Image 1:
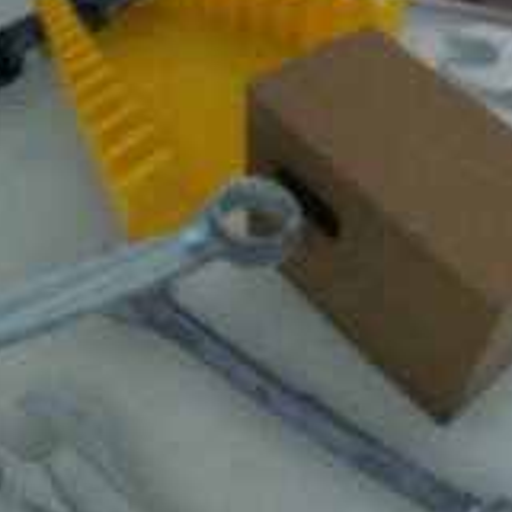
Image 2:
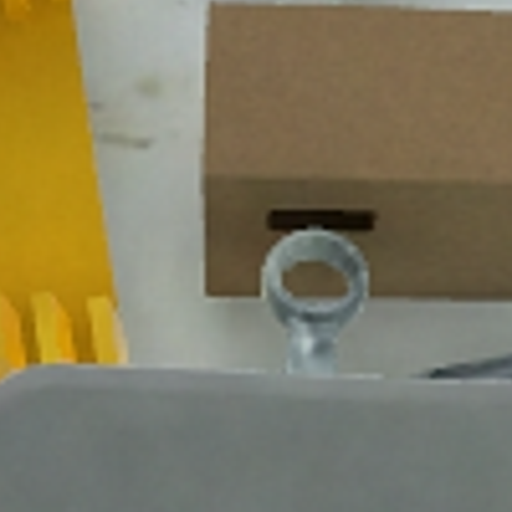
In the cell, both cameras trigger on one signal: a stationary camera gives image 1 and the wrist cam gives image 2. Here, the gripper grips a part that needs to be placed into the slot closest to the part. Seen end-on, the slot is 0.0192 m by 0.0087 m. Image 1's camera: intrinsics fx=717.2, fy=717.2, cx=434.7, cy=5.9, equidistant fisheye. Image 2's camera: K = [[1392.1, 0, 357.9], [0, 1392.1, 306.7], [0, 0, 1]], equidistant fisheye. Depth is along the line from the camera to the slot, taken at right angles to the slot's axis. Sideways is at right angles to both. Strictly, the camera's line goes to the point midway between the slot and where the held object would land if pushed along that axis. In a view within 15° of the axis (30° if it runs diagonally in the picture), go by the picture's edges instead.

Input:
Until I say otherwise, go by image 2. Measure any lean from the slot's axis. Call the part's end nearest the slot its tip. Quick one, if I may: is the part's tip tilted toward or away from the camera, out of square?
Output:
Away
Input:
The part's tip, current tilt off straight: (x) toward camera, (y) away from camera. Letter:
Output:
y
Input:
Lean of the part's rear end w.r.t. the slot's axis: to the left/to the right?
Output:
left
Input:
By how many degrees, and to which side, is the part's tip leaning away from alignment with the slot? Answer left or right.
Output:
3 degrees, right
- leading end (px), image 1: (291, 206)
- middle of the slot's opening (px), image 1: (306, 201)
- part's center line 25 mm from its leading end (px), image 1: (179, 252)
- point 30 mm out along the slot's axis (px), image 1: (178, 277)
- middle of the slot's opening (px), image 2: (320, 221)
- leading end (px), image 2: (316, 237)
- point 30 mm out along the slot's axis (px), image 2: (322, 385)
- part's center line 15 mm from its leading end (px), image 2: (313, 312)
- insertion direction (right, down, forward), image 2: [-0.02, -0.93, 0.37]
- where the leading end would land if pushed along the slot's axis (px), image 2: (316, 221)
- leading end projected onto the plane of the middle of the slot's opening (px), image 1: (303, 199)
